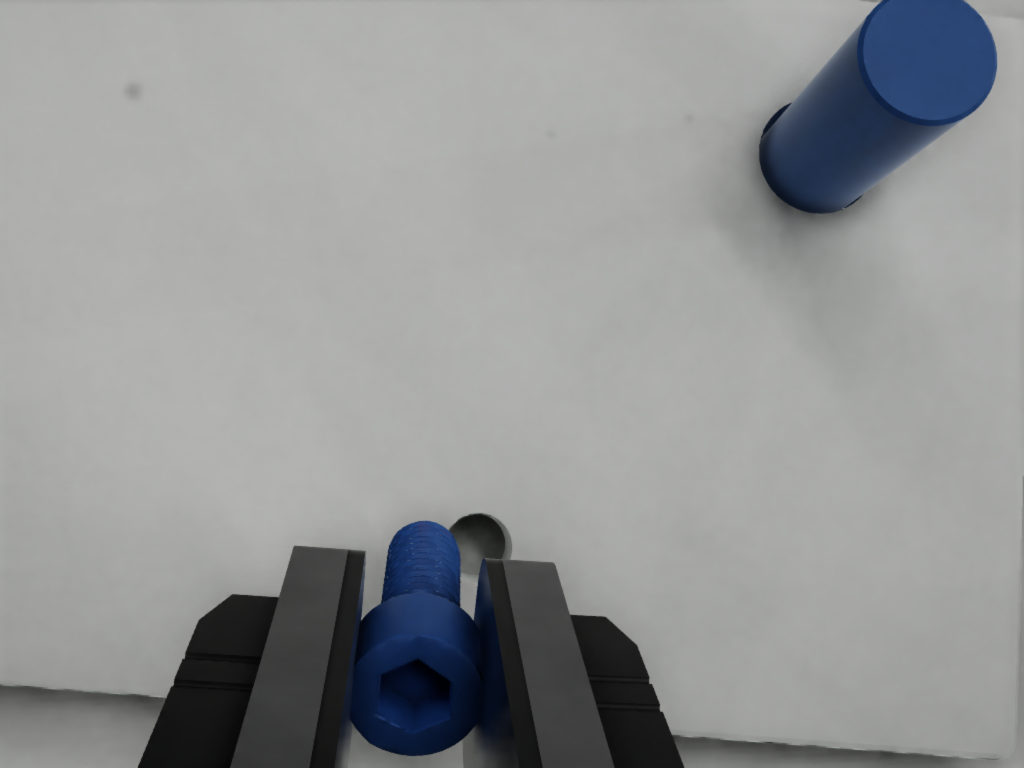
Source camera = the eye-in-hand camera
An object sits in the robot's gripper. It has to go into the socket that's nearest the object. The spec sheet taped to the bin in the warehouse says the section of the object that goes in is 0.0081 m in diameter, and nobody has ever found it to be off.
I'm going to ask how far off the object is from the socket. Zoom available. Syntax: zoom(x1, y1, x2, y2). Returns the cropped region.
zoom(300, 408, 660, 768)
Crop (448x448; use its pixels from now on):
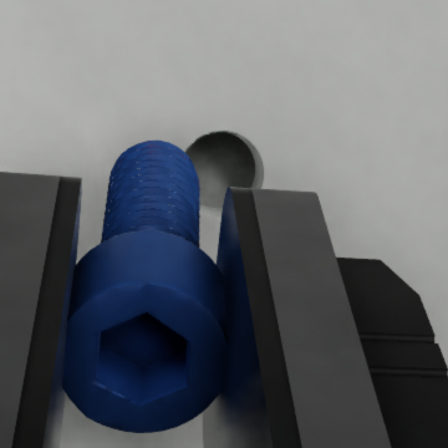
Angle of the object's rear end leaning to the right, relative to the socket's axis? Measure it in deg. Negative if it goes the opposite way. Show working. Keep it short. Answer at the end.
Leading end at (154, 181)
20 mm back along its center line: (146, 299)
If it were straight, that would be at (150, 191)
The difference has a component of 3.5 px to the left
At about 13.05 px/mm, that's 3.5 / 13.05 = 0.3 mm
Its rear end leans asin(0.3 / 20) = 1° that way, so its leading end points to the right
=> -1
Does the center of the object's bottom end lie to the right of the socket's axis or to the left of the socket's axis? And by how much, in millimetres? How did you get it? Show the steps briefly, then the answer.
Leading end at (154, 181), socket at (221, 173)
Gap along the axis ≈ 23.7 mm
Pushed straight in, it lands at (158, 172)
Its miss has a component of 63.3 px to the left
Scale that way ≈ 9.29 px/mm
Offset = 63.3 / 9.29 = 6.8 mm
=> left, 6.8 mm
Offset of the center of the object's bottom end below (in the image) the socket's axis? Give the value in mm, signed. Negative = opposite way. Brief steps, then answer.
Leading end at (154, 181), socket at (221, 173)
Gap along the axis ≈ 23.7 mm
Pushed straight in, it lands at (158, 172)
Its miss has a component of 1.5 px toward the top of the picture
Scale that way ≈ 9.37 px/mm
Offset = 1.5 / 9.37 = 0.2 mm
=> -0.2
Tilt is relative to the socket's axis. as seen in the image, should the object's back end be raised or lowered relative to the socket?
it should be raised.
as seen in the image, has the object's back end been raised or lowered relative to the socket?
it's been lowered.
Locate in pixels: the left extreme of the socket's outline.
(179, 173)
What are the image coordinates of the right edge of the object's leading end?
(200, 181)
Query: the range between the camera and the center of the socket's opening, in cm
15.2 cm
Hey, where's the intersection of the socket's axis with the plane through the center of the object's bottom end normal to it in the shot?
(229, 182)
